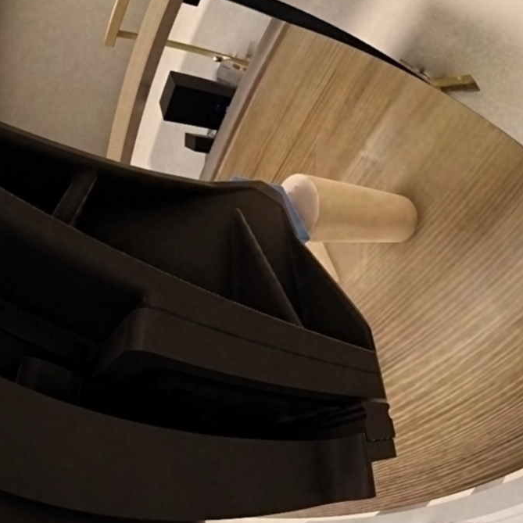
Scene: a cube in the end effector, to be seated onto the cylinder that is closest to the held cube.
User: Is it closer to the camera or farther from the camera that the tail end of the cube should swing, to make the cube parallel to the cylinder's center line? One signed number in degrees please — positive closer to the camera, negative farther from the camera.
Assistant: -15

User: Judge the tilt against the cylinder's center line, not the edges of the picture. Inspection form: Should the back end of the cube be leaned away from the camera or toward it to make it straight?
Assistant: The back end should be leaned 15° away from the camera.

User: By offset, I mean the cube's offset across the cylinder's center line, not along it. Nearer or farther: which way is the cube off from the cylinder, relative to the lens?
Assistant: Farther

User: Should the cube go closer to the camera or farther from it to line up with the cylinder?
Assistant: Closer

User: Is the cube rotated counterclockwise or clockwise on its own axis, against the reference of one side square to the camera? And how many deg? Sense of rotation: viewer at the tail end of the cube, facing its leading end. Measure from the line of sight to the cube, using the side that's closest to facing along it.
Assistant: 34° counterclockwise

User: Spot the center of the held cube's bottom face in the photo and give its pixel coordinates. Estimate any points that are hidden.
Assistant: (272, 230)

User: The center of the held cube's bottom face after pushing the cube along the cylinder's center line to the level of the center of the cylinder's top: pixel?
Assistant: (285, 230)
